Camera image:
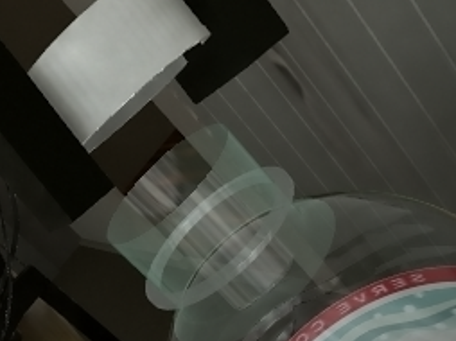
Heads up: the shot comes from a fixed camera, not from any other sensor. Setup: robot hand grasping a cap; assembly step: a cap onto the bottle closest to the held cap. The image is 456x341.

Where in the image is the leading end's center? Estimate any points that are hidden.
(134, 105)
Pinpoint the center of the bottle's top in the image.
(211, 233)
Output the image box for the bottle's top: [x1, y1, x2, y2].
[144, 165, 288, 304]
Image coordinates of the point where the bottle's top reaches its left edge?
(145, 295)
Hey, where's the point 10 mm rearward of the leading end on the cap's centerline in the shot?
(87, 48)
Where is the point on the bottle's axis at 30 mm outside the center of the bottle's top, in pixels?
(73, 88)
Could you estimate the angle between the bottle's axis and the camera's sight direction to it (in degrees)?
67°
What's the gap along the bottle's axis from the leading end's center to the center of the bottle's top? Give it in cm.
2.23 cm
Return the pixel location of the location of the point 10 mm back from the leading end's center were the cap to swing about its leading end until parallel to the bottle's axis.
(83, 51)
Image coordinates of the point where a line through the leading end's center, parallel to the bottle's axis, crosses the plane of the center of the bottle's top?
(232, 213)
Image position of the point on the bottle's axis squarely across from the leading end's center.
(112, 128)
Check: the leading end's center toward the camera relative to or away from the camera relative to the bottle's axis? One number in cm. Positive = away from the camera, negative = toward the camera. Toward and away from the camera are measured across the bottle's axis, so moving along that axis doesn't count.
0.03
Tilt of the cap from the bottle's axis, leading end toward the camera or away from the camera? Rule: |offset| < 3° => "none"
toward
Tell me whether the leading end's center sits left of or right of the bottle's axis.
right
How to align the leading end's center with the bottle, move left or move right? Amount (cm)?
left, 0.43 cm
